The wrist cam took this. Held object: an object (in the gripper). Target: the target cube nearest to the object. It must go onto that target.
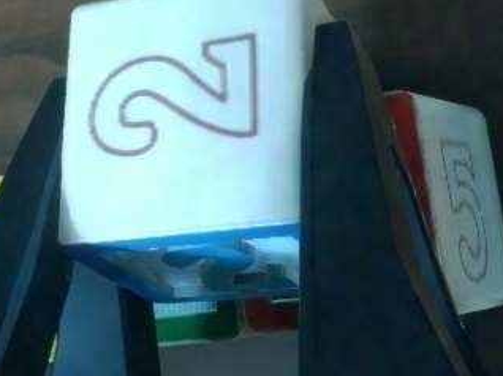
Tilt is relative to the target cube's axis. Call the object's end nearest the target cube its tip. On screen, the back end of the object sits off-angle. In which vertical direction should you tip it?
Down
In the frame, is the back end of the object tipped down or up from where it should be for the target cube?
up
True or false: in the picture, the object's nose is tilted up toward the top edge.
False
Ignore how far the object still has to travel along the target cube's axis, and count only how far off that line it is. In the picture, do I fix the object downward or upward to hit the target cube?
Fix it downward in the picture.
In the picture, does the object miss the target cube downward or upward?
It misses upward in the picture.
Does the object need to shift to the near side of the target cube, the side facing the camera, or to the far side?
near
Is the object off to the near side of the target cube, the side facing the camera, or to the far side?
far
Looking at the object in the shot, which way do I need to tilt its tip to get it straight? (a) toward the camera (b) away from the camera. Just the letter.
a
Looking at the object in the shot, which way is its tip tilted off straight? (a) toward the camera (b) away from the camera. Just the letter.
b
